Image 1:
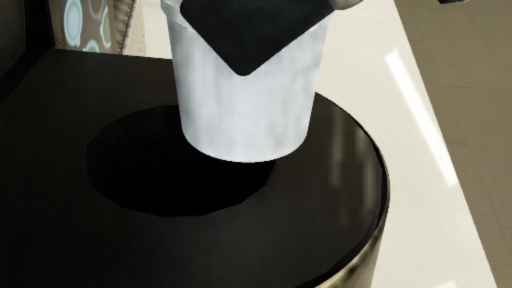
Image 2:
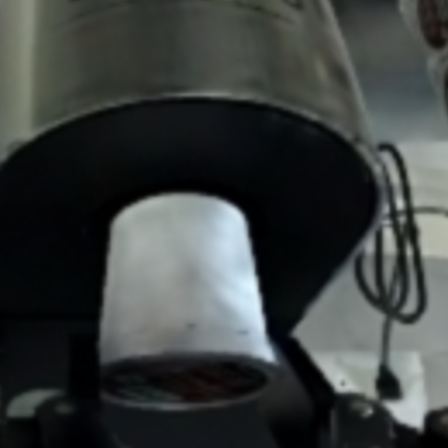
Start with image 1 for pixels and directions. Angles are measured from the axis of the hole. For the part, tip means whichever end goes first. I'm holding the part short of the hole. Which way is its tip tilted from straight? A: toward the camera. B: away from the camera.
A

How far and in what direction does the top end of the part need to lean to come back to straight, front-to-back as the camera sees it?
2° toward the camera

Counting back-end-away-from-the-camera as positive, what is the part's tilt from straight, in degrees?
2 degrees

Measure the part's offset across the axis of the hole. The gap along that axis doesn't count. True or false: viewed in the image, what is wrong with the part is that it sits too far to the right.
True
